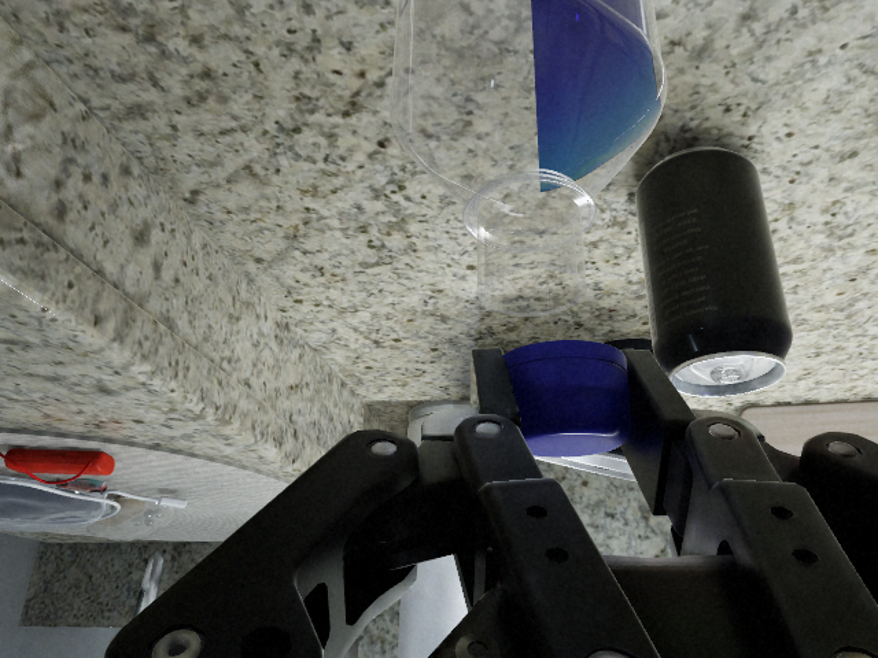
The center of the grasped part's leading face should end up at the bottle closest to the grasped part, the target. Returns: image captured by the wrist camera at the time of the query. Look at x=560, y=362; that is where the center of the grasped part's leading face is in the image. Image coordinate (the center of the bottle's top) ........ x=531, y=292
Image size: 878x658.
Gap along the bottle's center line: 14 mm
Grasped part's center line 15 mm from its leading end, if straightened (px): x=563, y=424
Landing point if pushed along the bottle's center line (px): x=557, y=309
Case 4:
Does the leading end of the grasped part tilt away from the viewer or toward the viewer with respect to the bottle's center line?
Toward
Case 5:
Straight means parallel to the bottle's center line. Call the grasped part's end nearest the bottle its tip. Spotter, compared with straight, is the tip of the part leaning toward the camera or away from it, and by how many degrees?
Toward the camera, 3°
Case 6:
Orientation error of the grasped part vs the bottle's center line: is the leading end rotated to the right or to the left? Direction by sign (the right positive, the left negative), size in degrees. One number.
-1
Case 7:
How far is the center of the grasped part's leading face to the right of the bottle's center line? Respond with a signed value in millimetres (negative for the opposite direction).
6
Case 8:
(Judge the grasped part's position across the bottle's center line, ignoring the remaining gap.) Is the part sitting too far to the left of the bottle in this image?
No
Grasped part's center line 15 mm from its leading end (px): x=564, y=425
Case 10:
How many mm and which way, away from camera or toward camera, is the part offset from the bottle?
10 mm away from the camera.
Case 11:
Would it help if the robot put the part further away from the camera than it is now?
No
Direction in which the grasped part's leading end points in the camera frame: [0.01, -0.92, 0.38]
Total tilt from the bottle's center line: 3°
